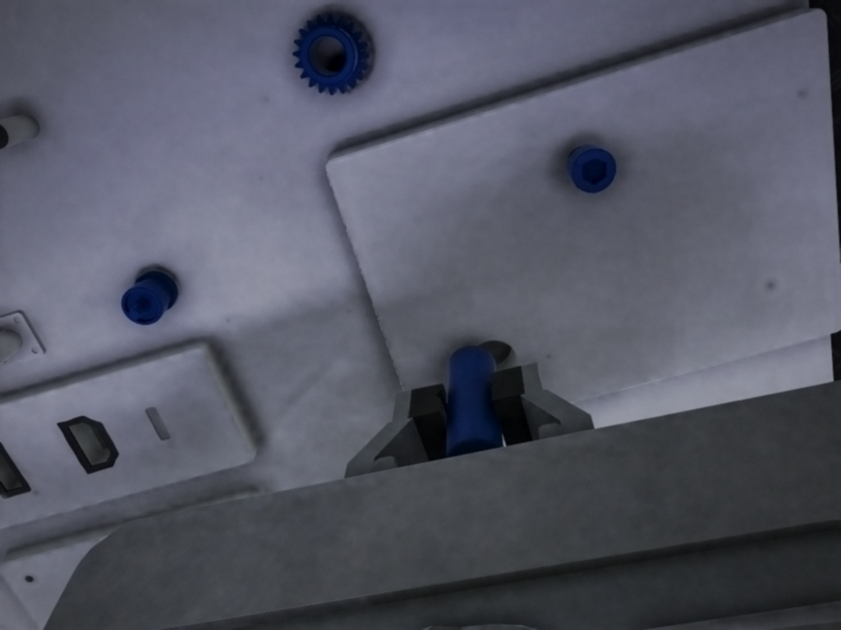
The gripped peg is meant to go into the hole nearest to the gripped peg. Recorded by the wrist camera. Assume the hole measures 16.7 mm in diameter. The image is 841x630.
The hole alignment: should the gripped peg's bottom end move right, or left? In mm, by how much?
7.2 mm right
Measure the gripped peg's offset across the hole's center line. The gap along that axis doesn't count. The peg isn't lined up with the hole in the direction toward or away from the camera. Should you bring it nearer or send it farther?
Farther
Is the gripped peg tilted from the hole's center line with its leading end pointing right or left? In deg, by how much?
5° right
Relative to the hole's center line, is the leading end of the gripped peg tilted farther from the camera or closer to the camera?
closer
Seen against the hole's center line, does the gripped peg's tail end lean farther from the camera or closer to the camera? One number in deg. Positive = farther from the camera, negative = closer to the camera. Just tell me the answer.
5
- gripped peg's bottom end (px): (471, 365)
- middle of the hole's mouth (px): (492, 362)
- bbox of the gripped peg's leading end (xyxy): [447, 344, 495, 384]
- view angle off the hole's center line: 28°
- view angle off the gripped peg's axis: 33°
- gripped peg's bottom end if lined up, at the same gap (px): (494, 369)
